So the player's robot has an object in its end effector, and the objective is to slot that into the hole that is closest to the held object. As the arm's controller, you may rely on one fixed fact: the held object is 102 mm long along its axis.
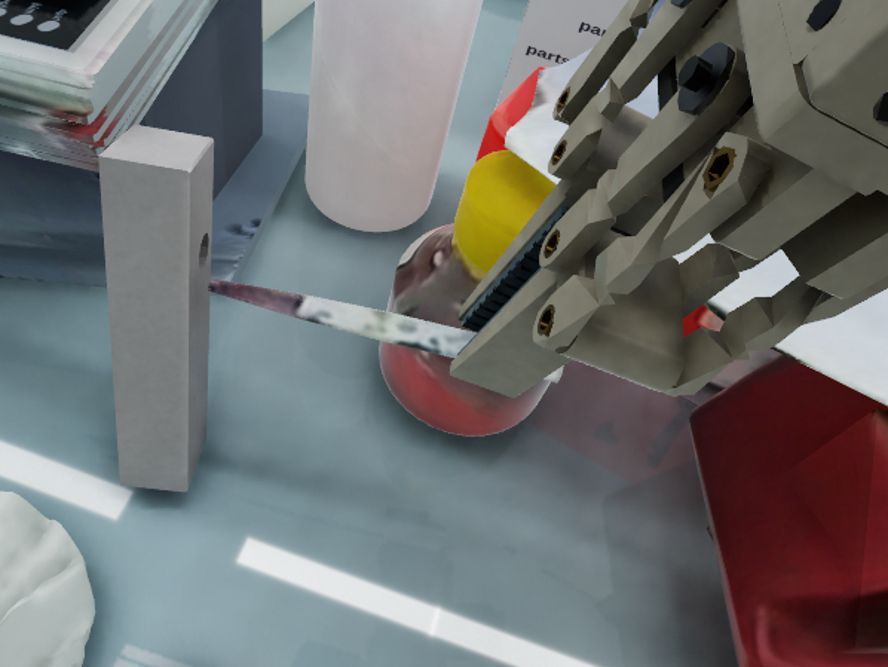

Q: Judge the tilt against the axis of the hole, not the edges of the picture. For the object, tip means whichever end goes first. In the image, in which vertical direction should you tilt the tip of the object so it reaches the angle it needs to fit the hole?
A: Down
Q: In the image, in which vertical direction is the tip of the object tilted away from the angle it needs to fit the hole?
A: Up
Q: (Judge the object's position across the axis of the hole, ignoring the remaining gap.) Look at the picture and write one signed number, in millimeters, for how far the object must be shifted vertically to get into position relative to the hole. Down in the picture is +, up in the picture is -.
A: -8.9 mm
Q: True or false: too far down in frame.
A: True
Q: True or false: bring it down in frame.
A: False
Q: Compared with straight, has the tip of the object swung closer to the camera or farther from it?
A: farther
